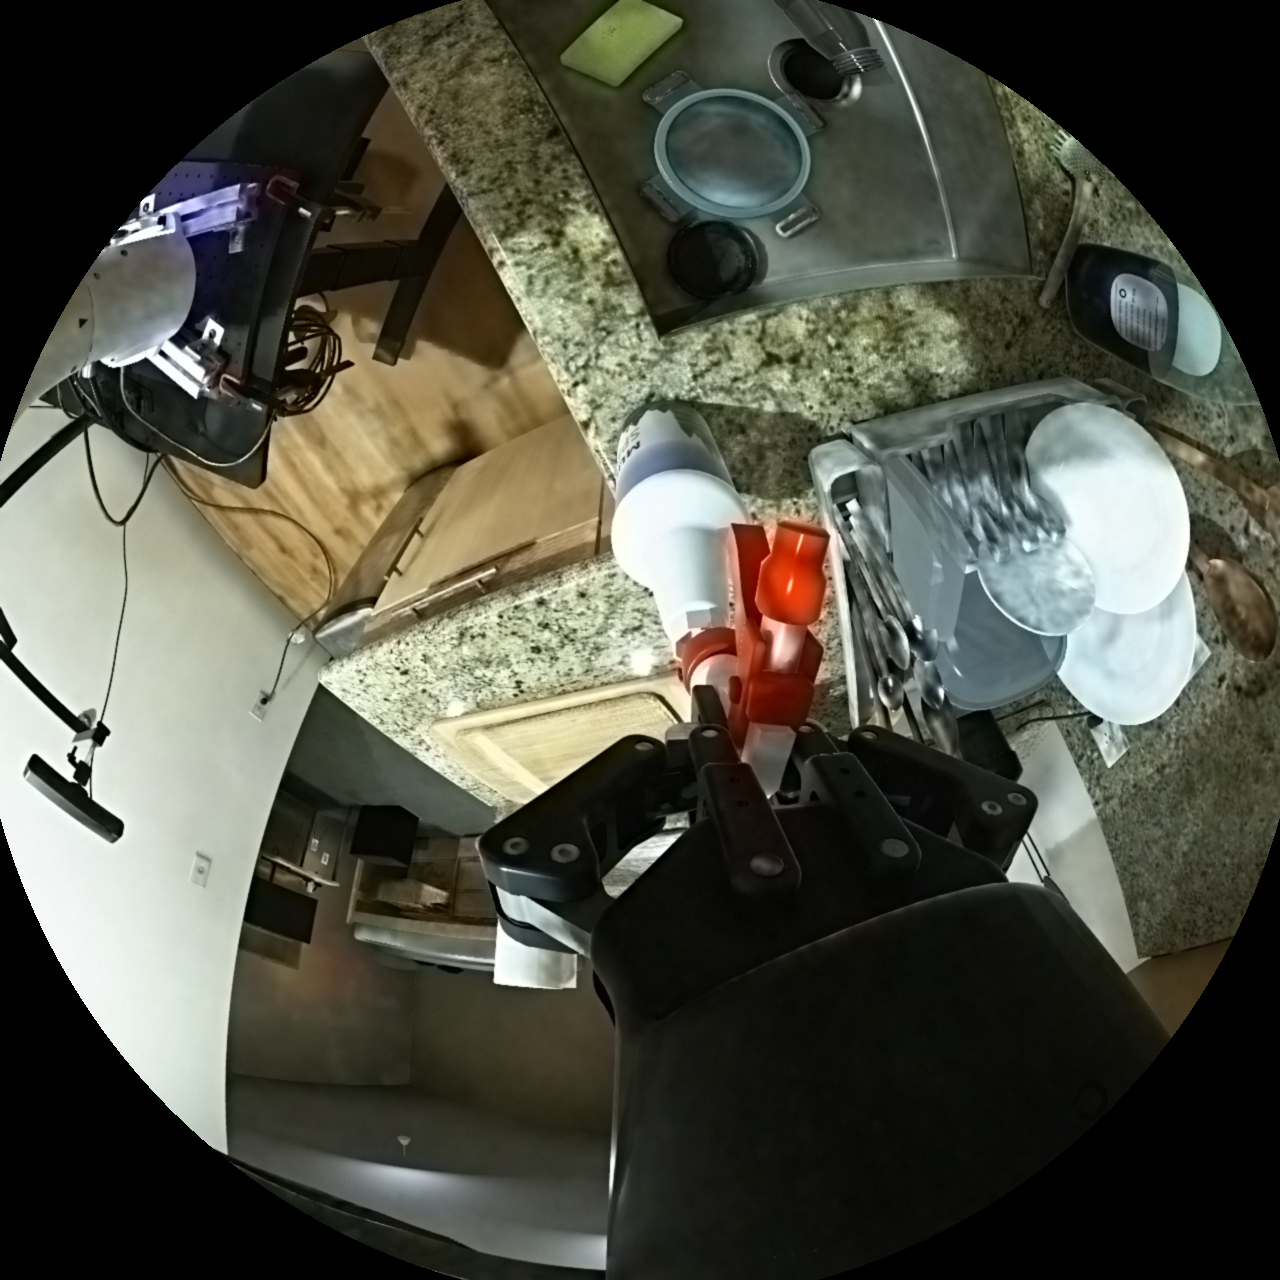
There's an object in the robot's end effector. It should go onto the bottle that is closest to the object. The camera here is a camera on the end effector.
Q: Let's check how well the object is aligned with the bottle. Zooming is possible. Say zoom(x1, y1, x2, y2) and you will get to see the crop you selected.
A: zoom(590, 620, 880, 910)
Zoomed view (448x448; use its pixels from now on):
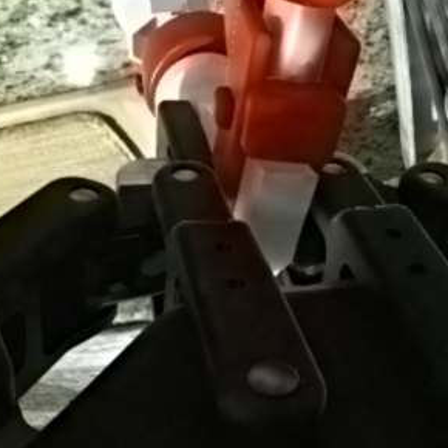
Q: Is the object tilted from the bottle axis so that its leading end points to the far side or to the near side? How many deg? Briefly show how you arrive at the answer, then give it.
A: If it were straight, the object would be seen about 51° from end-on
It's seen about 31° from end-on
Its tail end leans 51 - 31 = 20° to the near side, so its leading end points to the far side
Final answer: 20 deg to the far side
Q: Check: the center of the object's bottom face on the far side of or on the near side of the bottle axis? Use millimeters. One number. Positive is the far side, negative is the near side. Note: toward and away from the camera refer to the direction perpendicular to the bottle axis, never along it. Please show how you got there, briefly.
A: Leading end at [198, 62], bottle at [171, 42]
Gap along the axis ≈ 9.9 mm
Pushed straight on, it lands at [193, 37]
Its miss has a component of 1.1 px to the near side
Scale that way ≈ 2.23 px/mm
Offset = 1.1 / 2.23 = 0.5 mm
Final answer: -0.5
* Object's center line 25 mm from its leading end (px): [211, 111]
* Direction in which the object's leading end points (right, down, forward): [0.01, -0.46, 0.89]
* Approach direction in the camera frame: [-0.03, -0.73, 0.68]
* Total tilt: 20 deg
